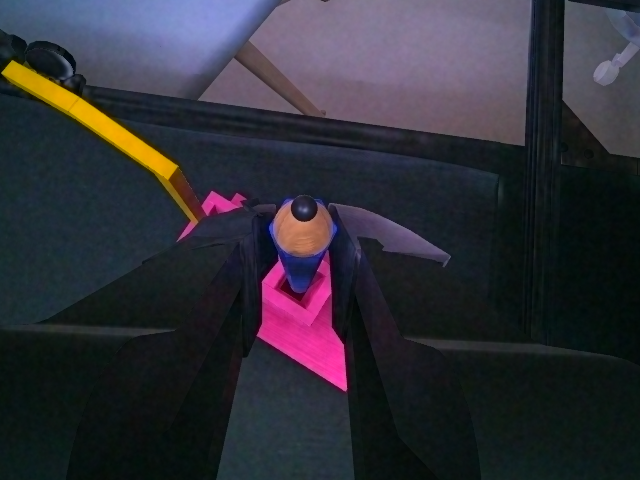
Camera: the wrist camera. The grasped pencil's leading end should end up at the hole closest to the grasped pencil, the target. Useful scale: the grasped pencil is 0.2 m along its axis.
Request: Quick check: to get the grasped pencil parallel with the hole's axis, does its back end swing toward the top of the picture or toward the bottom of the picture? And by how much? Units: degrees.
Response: 1° up
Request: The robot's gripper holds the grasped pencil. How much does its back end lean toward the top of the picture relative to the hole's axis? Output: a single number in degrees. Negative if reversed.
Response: -1
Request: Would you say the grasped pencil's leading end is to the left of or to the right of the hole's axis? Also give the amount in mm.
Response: 0 mm
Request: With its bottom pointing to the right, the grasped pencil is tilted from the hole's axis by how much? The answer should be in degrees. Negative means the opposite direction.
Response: 3
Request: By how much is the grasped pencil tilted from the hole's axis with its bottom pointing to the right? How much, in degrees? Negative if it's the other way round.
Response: 3
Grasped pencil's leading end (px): (300, 283)
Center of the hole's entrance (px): (300, 282)
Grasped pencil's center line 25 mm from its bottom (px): (300, 280)
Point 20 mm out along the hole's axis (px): (302, 279)
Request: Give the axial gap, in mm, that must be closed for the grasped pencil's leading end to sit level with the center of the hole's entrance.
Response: Can't tell exactly from nearly end-on: roughly 0 to 17 mm. A look from the side would settle it.
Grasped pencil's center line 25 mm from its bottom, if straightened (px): (303, 279)
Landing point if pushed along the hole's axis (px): (299, 283)
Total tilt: 4°
